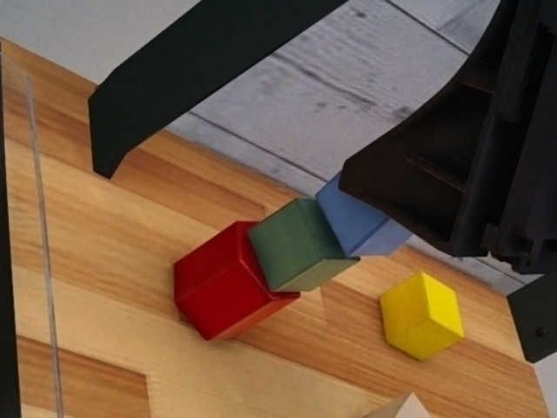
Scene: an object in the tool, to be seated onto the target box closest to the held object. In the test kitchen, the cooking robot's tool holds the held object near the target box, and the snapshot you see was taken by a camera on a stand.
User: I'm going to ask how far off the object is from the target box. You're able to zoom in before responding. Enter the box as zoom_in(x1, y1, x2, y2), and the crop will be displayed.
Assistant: zoom_in(260, 160, 430, 330)
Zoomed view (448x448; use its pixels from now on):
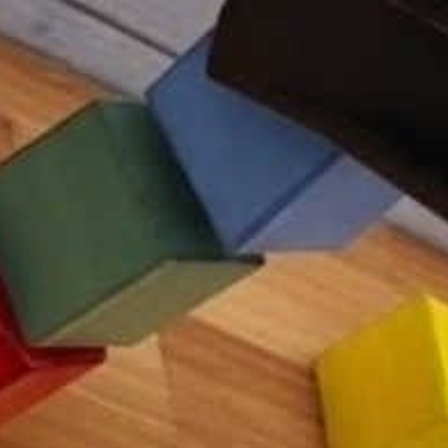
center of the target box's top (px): (185, 180)
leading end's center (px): (242, 173)
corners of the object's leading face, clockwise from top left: (138, 92), (257, 94), (343, 253), (225, 256)
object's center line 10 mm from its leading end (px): (283, 136)
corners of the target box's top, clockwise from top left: (96, 93), (202, 104), (271, 264), (166, 261)
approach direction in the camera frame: [-0.72, 0.48, 0.50]
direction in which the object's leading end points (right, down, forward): [-0.60, 0.58, 0.55]
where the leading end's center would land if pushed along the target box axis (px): (206, 196)
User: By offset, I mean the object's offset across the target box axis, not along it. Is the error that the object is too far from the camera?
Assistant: Yes
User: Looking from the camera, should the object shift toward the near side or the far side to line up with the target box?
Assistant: Near side
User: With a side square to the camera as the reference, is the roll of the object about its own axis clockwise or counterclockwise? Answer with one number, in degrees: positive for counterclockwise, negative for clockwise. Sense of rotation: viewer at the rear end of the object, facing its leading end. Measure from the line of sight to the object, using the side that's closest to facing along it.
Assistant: -25
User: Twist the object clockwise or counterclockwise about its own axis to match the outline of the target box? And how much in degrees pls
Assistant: counterclockwise, 2°
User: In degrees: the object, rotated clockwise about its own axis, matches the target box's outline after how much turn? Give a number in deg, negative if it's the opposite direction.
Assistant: -2
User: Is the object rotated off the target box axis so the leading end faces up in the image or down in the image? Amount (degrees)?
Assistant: down, 8°
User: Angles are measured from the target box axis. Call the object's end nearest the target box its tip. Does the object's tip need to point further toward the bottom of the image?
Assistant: No
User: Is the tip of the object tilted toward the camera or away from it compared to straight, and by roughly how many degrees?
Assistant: Away from the camera, 4°
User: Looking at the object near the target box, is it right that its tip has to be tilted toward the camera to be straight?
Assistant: Yes
